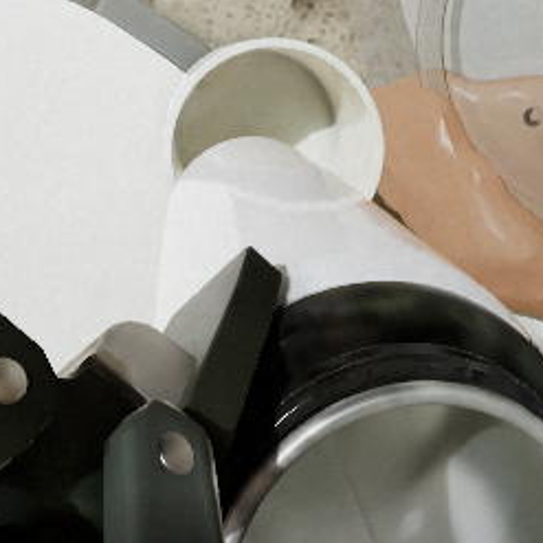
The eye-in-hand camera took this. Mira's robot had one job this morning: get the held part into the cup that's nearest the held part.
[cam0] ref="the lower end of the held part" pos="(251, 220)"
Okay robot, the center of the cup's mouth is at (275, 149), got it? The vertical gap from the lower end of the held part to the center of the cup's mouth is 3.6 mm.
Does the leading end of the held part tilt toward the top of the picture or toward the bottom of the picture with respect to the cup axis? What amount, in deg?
0°
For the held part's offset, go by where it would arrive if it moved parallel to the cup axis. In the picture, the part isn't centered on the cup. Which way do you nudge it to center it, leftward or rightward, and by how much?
Rightward, 10.2 mm
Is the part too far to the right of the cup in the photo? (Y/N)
N
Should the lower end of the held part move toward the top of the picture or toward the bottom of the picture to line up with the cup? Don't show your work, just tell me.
Up
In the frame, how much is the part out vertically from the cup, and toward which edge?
28.5 mm, toward the bottom edge
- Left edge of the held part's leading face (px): (166, 223)
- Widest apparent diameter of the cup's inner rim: 207 px
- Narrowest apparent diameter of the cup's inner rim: 201 px
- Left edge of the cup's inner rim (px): (171, 151)
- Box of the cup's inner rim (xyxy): [172, 48, 374, 251]
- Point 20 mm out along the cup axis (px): (281, 156)
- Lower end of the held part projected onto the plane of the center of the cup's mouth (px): (251, 219)
